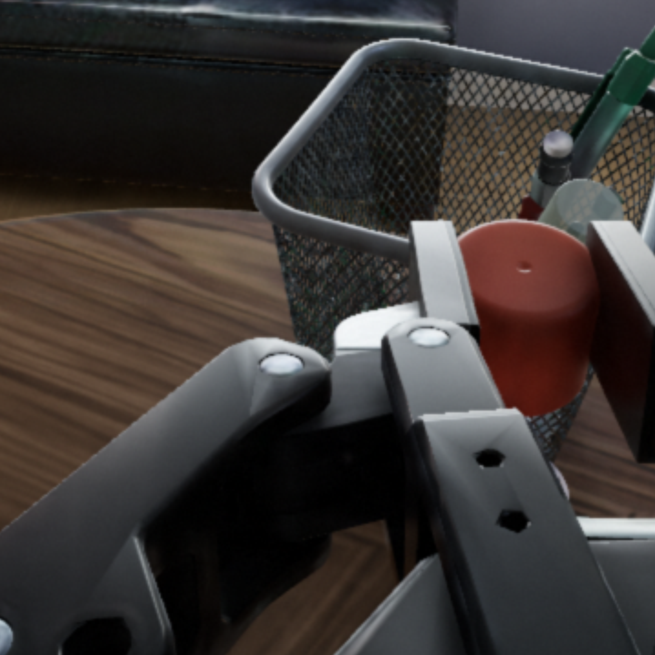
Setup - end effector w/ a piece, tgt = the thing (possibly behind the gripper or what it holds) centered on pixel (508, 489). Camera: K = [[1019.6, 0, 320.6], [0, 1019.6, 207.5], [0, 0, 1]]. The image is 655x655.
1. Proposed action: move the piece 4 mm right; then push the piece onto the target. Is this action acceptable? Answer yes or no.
Yes. It's already straight, so go ahead.
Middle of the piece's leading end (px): (509, 359)
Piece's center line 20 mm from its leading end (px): (522, 273)
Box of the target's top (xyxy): [447, 441, 569, 543]
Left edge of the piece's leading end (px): (434, 343)
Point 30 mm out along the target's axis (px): (530, 383)
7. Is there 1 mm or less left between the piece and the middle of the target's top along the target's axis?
No
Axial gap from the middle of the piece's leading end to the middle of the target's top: 34 mm
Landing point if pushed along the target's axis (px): (486, 482)
